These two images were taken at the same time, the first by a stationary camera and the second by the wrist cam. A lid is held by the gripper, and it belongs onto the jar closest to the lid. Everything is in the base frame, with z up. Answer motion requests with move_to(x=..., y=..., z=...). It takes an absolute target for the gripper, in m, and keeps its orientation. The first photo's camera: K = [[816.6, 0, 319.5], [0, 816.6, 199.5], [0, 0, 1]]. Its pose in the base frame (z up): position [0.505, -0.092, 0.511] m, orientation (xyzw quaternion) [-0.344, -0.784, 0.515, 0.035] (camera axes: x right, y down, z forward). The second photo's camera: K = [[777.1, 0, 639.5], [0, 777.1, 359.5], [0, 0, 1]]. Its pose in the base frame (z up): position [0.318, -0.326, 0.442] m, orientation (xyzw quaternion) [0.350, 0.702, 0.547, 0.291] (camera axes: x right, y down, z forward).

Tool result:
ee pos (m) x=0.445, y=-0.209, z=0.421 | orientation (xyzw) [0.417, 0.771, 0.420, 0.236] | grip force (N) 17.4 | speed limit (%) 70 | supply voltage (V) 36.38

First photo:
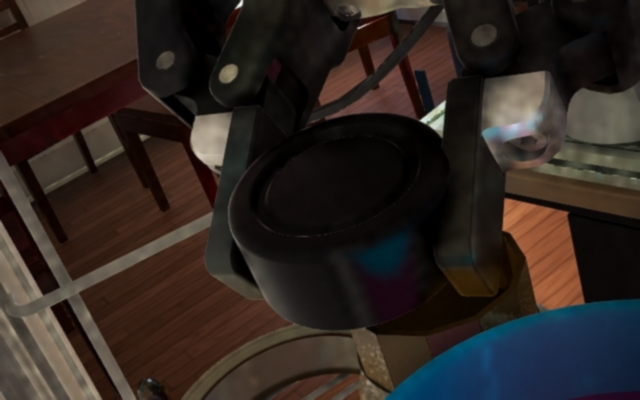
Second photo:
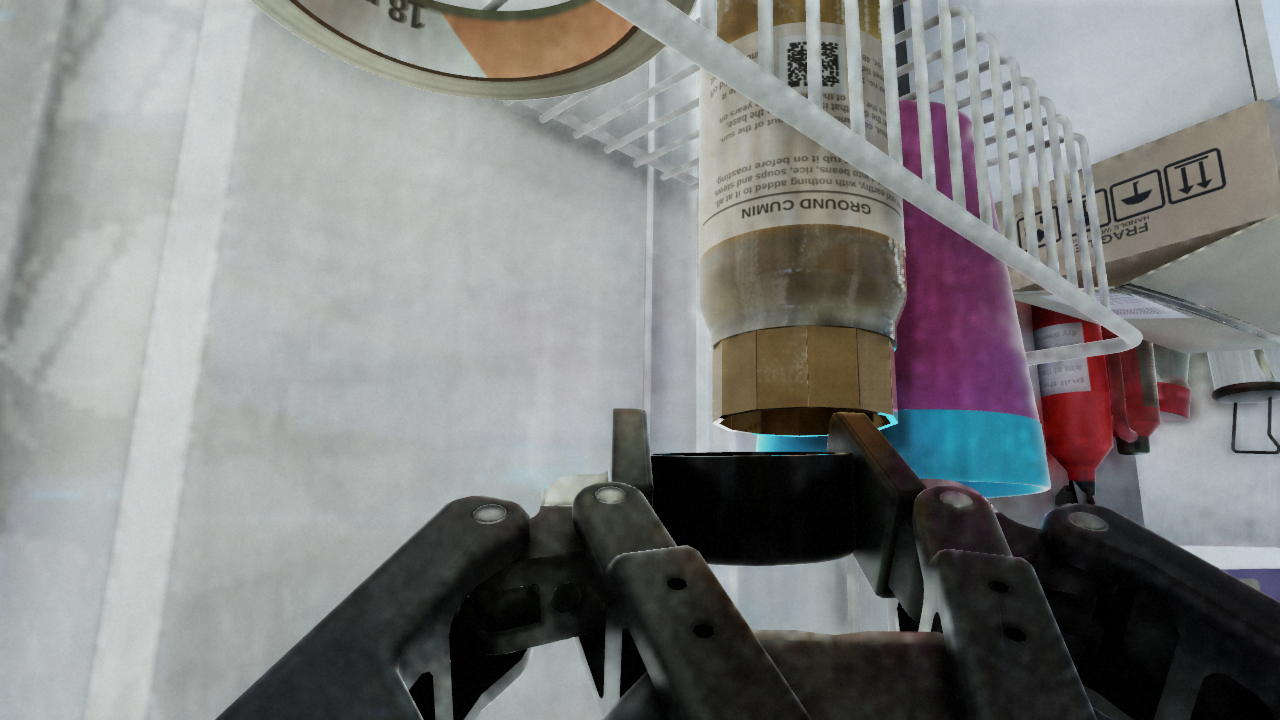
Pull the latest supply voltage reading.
36.38 V

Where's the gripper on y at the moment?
-0.209

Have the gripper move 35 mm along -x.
move_to(x=0.410, y=-0.209, z=0.421)
